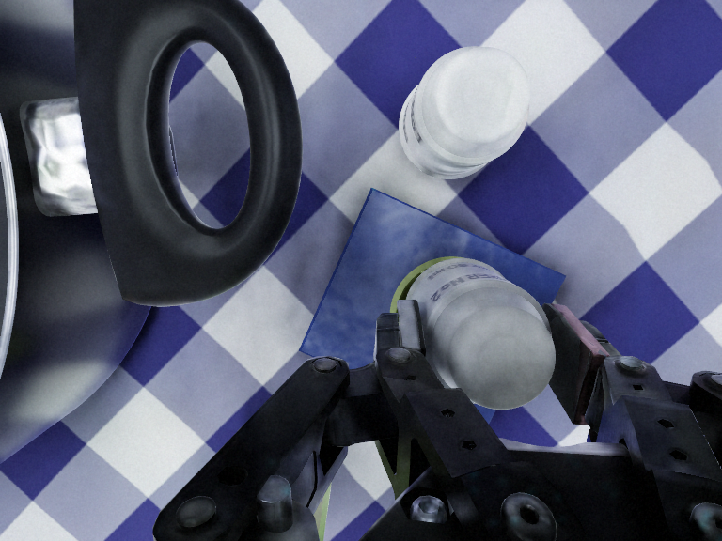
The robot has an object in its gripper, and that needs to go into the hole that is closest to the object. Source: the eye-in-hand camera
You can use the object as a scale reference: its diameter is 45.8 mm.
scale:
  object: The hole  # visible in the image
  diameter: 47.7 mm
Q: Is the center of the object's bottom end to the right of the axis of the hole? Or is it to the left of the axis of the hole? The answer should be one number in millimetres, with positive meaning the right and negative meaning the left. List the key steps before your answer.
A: Leading end at (459, 313), hole at (450, 316)
Gap along the axis ≈ 14.5 mm
Pushed straight in, it lands at (454, 306)
Its miss has a component of 3.6 px to the right
Scale that way ≈ 2.29 px/mm
Offset = 3.6 / 2.29 = 1.6 mm
Answer: 1.6

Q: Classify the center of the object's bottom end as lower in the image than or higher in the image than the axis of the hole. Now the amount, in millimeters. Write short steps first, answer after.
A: Leading end at (459, 313), hole at (450, 316)
Gap along the axis ≈ 14.5 mm
Pushed straight in, it lands at (454, 306)
Its miss has a component of 10.7 px toward the top of the picture
Scale that way ≈ 2.23 px/mm
Offset = 10.7 / 2.23 = 4.8 mm
Answer: 4.8 mm higher

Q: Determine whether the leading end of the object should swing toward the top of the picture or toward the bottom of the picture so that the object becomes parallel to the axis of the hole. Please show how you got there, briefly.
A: Leading end at (459, 313)
50 mm back along its center line: (487, 342)
If it were straight, that would be at (487, 352)
The difference has a component of 9.5 px toward the top of the picture
At about 3.15 px/mm, that's 9.5 / 3.15 = 3.0 mm
Its back end leans asin(3.0 / 50) = 3° that way, so its leading end points toward the bottom of the picture
Answer: Up

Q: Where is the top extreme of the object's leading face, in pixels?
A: (460, 257)

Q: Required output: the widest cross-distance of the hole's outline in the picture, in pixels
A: 110

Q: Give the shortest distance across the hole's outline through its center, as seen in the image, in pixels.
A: 105

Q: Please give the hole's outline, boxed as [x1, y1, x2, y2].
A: [396, 263, 504, 368]

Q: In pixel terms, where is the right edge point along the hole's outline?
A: (505, 317)

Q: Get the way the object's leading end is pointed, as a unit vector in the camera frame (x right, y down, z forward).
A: [0.03, -0.09, 1.00]
